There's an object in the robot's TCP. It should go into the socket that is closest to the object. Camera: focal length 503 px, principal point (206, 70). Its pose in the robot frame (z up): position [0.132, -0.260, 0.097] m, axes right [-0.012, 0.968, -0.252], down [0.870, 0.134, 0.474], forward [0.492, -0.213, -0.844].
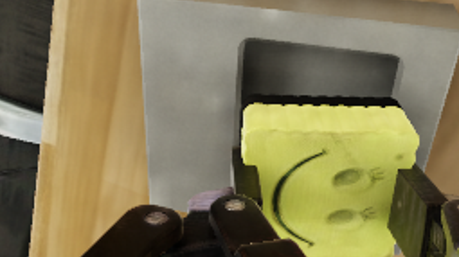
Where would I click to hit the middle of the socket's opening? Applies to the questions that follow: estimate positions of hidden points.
(310, 115)
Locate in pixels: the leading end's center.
(312, 160)
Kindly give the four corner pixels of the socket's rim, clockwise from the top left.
(238, 35), (407, 56), (376, 187), (232, 162)
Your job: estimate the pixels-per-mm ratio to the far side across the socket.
2.4
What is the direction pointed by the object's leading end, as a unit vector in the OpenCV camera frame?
[0.03, -0.43, 0.90]
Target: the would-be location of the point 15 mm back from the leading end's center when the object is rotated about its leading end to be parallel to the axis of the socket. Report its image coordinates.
(309, 190)
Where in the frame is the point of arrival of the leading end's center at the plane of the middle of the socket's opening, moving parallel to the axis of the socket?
(315, 138)
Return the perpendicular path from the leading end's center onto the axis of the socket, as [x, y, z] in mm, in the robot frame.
[-9.5, -2.9, 0.0]
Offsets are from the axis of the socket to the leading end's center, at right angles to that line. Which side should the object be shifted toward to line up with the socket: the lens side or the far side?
the lens side
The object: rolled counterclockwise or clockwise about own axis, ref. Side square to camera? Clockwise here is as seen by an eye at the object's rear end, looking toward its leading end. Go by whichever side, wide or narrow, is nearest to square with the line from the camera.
clockwise
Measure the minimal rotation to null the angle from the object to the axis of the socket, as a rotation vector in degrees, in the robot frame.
[13, 4, 0]
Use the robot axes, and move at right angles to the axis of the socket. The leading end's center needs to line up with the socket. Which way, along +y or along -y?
-y
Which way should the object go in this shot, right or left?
It should go left.
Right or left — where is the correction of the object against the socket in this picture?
Left
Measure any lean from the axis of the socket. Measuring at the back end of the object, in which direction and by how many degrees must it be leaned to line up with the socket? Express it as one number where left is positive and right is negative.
+13°
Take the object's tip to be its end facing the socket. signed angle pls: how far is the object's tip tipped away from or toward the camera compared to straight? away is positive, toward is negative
+4°
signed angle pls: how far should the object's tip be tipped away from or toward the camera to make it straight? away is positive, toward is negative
-4°
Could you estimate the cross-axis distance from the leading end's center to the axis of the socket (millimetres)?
10.0
